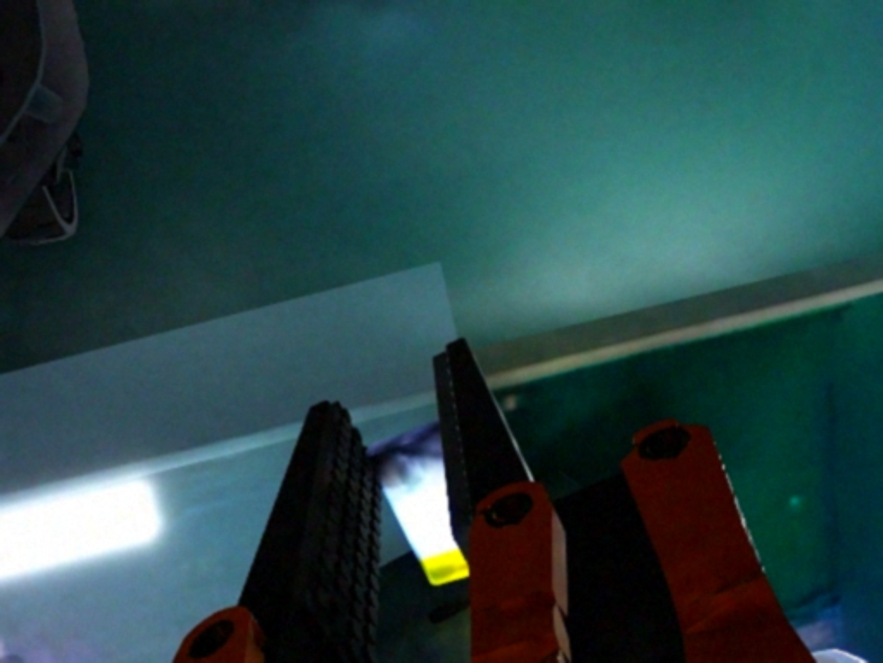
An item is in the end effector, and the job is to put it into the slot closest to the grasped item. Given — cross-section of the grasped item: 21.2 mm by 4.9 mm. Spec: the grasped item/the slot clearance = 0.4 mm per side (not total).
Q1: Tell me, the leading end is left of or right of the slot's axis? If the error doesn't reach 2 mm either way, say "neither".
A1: right
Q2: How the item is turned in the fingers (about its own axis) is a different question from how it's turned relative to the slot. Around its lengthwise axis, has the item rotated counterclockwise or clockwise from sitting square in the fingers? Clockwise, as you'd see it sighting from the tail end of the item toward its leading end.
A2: clockwise
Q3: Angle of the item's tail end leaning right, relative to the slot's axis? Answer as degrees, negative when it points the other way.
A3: -1
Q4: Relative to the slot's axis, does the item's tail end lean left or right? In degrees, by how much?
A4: 1° left
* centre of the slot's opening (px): (475, 594)
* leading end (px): (478, 571)
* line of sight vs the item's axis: 64°
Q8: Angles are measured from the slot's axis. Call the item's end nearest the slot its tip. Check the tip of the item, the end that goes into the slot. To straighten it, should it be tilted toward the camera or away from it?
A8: Away from it
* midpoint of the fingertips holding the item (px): (408, 421)
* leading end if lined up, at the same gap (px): (465, 571)
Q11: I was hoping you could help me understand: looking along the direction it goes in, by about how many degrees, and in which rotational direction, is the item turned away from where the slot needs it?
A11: 30° clockwise
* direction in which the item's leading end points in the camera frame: [0.43, 0.89, 0.18]
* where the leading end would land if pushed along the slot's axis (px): (488, 593)
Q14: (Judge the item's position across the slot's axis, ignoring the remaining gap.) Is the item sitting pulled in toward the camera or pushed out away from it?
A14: Pulled in toward the camera, 2.0 mm.
